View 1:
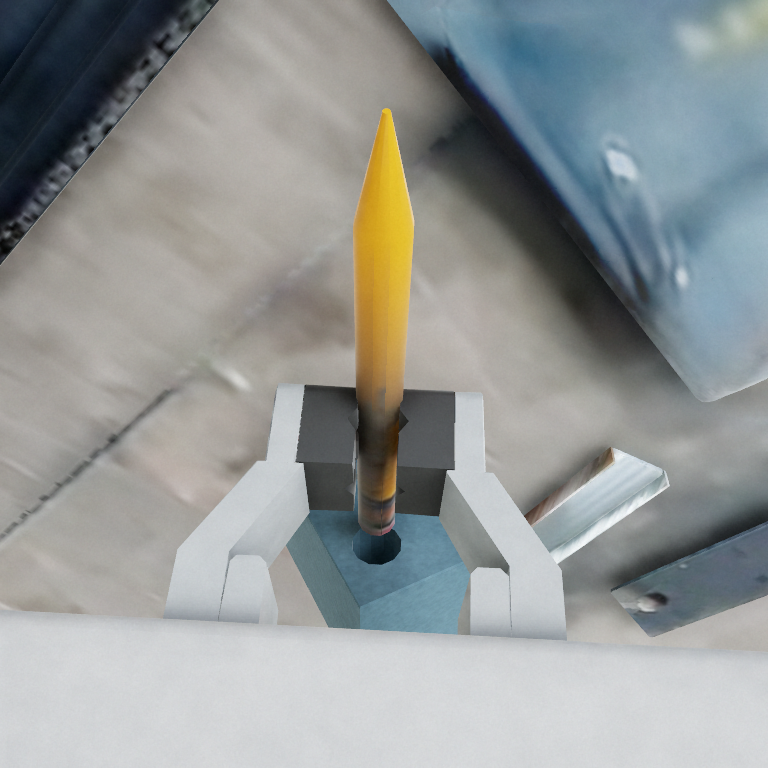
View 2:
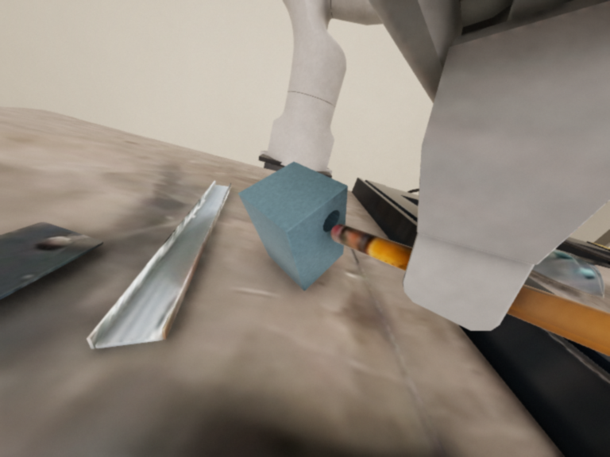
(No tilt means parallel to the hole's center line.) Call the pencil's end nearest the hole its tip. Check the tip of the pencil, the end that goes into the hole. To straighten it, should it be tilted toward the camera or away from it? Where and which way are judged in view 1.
Toward the camera

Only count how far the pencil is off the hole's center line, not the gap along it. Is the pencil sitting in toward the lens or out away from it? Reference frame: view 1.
out

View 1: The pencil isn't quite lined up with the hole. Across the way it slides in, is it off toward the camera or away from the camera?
away

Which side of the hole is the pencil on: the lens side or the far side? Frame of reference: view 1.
the far side
